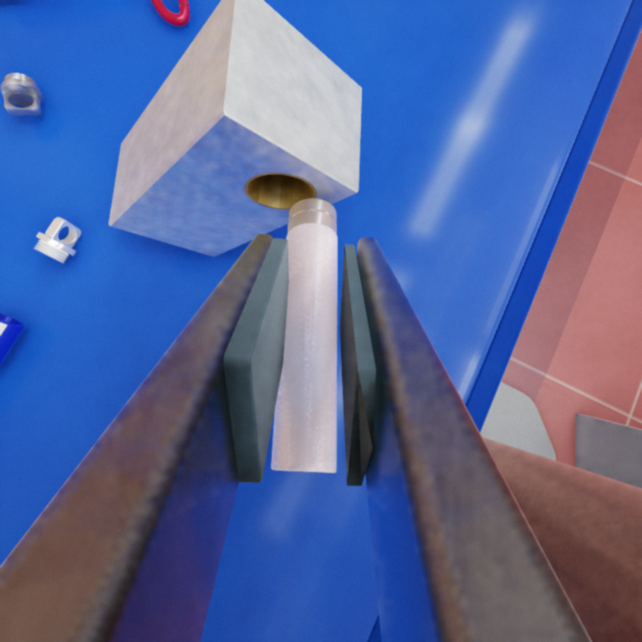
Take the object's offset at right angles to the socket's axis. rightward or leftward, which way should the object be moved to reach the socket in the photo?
leftward

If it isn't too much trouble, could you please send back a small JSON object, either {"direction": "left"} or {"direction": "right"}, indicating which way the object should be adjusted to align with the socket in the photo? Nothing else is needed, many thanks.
{"direction": "left"}

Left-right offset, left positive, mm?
-8 mm

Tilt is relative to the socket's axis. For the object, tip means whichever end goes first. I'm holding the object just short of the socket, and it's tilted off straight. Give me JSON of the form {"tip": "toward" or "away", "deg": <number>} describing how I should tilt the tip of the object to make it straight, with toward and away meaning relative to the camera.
{"tip": "toward", "deg": 12.7}

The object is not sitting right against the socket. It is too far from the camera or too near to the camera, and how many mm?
Too far from the camera, by 2 mm.
